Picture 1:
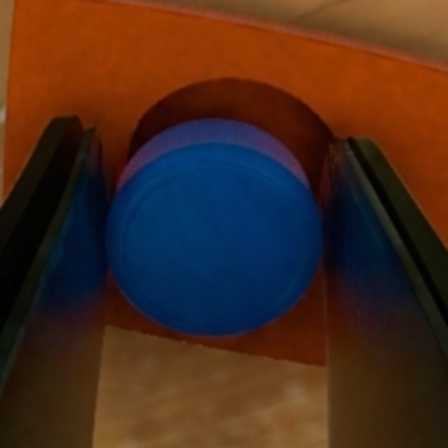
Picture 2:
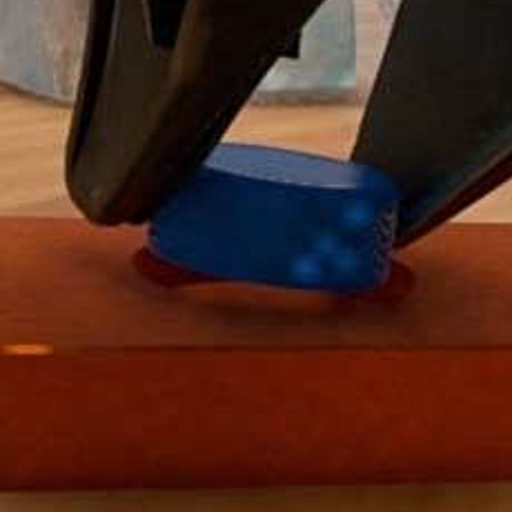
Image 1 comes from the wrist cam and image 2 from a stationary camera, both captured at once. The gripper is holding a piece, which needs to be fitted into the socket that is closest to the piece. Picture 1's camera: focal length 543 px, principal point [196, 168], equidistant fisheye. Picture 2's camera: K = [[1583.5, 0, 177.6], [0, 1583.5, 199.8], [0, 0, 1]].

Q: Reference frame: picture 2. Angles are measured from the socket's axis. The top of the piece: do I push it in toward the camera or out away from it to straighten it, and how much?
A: In toward the camera, 2 degrees

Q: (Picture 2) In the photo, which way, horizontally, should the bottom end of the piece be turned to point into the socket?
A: Right

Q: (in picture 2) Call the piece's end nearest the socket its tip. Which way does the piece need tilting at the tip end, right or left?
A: Right

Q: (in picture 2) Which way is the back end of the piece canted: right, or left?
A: It's canted right.

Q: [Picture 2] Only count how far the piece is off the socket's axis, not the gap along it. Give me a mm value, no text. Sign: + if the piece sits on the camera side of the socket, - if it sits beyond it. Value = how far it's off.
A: 3.5

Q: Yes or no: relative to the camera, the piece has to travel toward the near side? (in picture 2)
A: No

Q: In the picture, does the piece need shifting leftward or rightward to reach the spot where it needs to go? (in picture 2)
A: It needs shifting rightward.

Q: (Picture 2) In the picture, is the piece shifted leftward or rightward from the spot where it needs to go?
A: It's shifted leftward.
